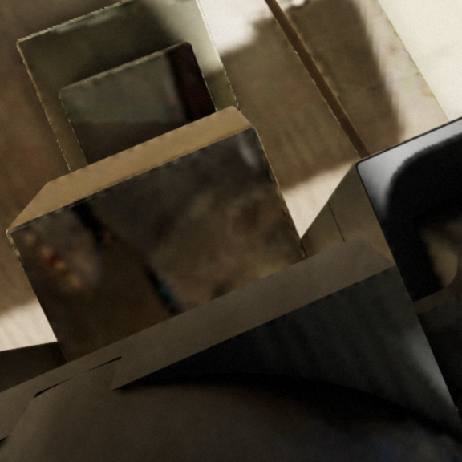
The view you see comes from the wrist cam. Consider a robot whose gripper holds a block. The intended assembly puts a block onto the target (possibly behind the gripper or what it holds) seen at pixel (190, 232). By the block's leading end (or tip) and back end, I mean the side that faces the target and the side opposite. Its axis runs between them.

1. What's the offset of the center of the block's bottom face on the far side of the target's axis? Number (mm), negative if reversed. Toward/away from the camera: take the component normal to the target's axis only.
+2.9
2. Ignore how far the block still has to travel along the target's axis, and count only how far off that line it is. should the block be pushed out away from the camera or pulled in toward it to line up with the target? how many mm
pulled in toward the camera, 2.9 mm
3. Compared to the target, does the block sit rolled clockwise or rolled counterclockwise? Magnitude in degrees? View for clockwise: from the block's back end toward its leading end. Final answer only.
counterclockwise, 1°
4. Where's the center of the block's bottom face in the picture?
(200, 282)
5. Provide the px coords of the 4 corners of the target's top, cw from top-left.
(54, 90), (190, 38), (313, 359), (189, 412)
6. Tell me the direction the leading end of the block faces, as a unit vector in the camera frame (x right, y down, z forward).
[-0.11, -0.10, 0.99]
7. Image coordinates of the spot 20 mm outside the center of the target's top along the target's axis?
(193, 255)
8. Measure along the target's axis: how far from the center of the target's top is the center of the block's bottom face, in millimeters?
31.7 mm
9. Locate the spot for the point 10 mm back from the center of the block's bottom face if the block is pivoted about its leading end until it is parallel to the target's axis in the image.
(202, 298)
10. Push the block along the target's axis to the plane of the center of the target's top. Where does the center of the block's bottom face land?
(194, 240)
